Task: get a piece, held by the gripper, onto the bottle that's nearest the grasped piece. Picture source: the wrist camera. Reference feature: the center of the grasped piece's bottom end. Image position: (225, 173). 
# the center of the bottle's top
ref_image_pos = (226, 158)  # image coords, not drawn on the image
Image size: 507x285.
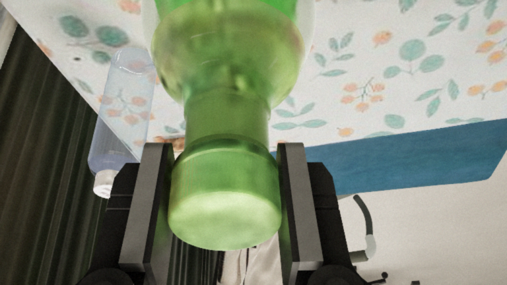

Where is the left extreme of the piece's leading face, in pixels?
(172, 173)
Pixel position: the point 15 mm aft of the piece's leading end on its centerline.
(225, 219)
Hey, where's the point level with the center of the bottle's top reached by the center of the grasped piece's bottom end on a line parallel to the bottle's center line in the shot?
(226, 158)
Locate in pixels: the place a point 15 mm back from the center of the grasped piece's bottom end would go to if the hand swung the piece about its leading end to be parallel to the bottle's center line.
(224, 223)
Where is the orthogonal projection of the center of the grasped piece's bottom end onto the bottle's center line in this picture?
(226, 173)
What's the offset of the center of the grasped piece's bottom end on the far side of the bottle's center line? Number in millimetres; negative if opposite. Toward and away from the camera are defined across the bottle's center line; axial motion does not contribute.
+0.3
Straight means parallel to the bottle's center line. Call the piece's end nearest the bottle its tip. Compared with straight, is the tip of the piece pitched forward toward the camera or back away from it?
The tip is pitched back away from the camera.
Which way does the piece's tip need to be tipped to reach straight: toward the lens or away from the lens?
Toward the lens, by 9°.
